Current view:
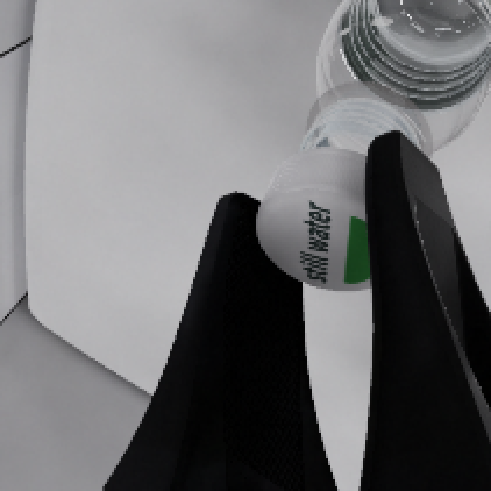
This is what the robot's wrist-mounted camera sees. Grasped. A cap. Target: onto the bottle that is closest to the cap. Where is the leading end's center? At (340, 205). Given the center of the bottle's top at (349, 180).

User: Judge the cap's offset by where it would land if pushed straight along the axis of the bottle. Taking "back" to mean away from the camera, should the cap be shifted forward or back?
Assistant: forward
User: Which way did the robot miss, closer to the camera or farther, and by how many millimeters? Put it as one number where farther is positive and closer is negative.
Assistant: +2.3 mm
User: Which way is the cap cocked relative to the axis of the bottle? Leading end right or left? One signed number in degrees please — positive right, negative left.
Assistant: -6
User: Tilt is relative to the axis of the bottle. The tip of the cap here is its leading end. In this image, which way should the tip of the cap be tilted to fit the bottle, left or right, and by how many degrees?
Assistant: Right, 6 degrees
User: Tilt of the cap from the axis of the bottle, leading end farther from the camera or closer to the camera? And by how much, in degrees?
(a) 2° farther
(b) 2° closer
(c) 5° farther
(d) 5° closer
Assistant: d
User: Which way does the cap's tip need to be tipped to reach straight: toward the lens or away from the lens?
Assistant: Away from the lens, by 5°.
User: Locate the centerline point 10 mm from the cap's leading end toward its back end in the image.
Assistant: (329, 238)
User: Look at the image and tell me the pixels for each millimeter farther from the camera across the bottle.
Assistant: 3.6
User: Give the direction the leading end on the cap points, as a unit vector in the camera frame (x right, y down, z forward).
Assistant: [0.23, -0.69, 0.69]
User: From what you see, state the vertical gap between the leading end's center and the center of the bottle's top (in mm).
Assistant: 6.3 mm
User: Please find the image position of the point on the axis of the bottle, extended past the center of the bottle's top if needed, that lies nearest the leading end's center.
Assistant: (341, 196)
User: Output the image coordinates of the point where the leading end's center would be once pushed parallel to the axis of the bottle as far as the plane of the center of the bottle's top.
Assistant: (347, 189)
